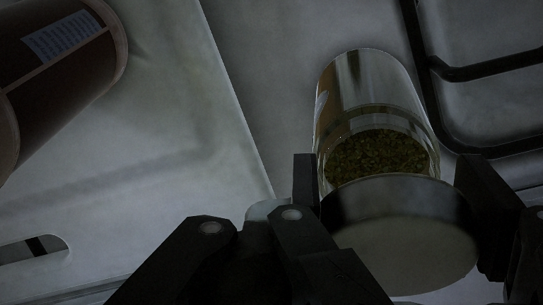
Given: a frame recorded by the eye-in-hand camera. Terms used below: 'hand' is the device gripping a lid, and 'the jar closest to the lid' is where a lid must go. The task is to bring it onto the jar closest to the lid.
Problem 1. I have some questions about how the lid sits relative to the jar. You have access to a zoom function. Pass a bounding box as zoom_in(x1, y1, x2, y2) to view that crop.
zoom_in(263, 25, 543, 305)
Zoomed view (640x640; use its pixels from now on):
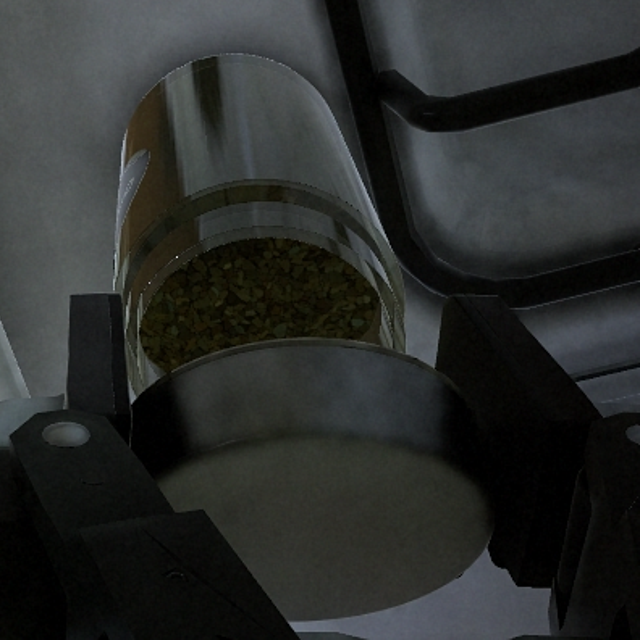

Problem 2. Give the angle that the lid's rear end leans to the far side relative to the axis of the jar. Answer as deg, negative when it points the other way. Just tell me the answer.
+22

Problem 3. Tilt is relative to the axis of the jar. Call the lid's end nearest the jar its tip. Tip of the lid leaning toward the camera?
Yes

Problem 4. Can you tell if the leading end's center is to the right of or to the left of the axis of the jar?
Right

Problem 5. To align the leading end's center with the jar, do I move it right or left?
Left

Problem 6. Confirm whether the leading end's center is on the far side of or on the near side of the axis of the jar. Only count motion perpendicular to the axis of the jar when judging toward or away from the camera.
Far side

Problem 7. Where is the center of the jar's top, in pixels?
(263, 354)

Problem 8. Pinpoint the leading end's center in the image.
(291, 447)

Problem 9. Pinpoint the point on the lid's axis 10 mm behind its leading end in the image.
(299, 514)

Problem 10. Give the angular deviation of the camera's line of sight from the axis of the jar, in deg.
29

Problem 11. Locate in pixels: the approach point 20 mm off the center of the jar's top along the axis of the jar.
(274, 427)

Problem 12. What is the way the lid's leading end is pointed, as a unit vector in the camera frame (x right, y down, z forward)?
[0.05, -0.75, 0.66]

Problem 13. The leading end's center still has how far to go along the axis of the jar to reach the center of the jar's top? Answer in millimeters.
22.6 mm

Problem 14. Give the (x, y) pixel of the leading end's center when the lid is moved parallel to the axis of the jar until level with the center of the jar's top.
(276, 362)

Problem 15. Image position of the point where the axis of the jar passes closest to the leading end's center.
(276, 438)
